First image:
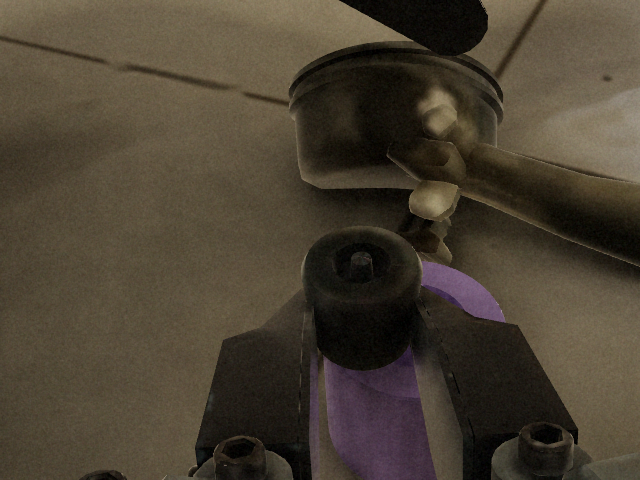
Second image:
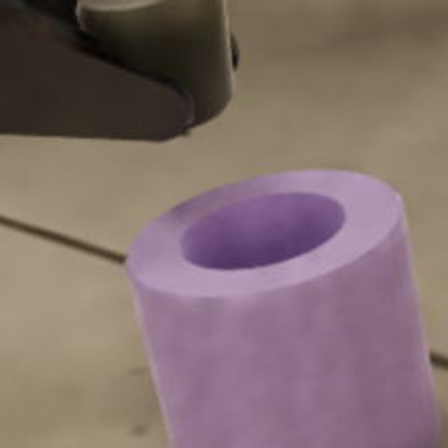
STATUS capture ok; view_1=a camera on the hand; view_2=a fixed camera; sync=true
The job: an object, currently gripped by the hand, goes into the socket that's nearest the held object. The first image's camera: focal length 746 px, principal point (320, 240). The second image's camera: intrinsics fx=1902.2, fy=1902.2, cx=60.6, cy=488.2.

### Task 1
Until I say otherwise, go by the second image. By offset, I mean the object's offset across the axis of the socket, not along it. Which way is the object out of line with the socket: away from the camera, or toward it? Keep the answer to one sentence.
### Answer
It is out of line away from the camera.
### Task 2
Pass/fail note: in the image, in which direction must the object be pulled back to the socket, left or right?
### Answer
Right
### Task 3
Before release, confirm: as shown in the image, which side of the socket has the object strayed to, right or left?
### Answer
Left
